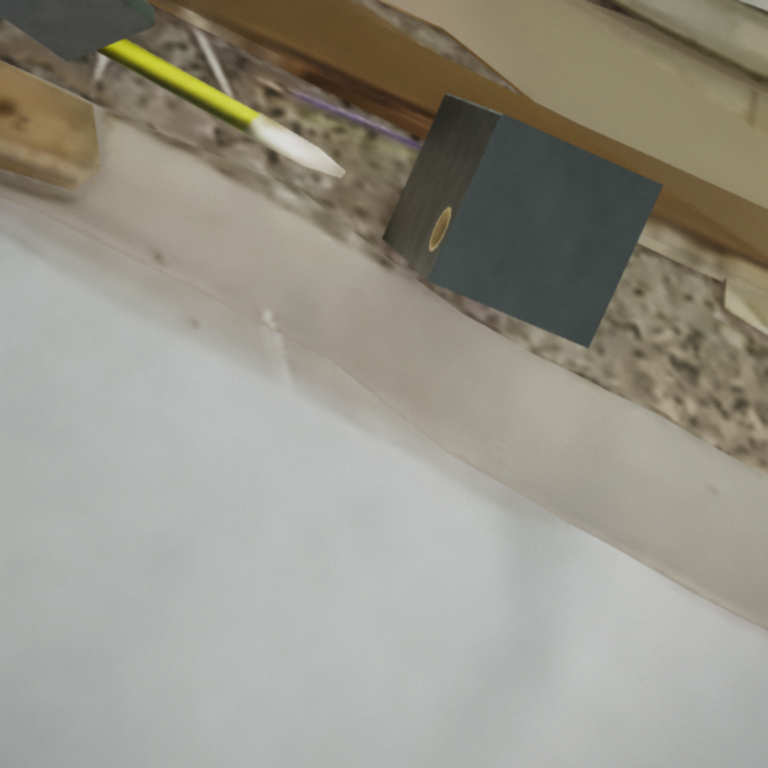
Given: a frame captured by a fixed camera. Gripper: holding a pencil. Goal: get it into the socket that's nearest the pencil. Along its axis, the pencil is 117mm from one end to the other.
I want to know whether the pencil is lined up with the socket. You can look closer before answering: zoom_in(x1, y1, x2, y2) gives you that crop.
zoom_in(210, 40, 520, 350)
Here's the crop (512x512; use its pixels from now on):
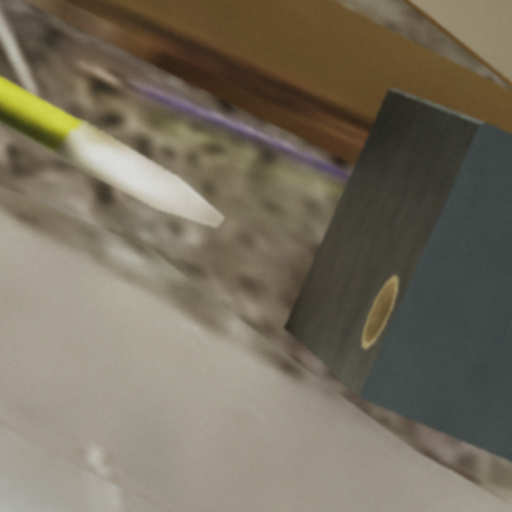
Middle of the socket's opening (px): [380, 312]
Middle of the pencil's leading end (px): [221, 222]
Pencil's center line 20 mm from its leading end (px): [94, 151]
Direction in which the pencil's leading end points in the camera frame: [0.87, 0.47, 0.17]
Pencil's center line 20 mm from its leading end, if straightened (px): [88, 165]
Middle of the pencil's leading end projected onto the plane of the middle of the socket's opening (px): [393, 296]
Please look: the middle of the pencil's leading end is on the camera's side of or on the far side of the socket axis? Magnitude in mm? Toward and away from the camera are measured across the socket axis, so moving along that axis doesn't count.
4 mm to the camera's side
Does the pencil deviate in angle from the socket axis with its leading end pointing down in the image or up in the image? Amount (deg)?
6° down
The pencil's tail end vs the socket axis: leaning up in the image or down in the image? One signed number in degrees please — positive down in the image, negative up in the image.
-6
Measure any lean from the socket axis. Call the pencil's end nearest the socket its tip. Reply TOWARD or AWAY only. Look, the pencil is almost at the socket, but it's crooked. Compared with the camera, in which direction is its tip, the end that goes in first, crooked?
TOWARD
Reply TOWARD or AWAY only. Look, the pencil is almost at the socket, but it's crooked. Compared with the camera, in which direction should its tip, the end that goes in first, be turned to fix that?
AWAY
